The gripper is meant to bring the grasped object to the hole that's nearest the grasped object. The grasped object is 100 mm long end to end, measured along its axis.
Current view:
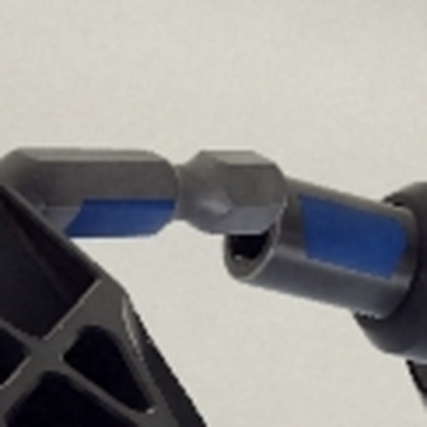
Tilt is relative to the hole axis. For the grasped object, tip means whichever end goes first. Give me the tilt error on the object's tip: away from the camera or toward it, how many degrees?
Away from the camera, 15°
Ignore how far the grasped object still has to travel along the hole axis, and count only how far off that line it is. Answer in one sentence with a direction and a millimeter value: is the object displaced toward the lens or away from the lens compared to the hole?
It is displaced 8.1 mm toward the lens.
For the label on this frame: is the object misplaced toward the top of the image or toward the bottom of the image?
Top
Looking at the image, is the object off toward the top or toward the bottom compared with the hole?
It's off toward the top of the image.
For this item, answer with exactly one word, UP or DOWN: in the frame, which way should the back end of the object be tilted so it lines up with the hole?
UP
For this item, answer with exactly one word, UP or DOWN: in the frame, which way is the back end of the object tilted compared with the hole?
DOWN
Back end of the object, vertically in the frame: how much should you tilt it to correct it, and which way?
12°, up
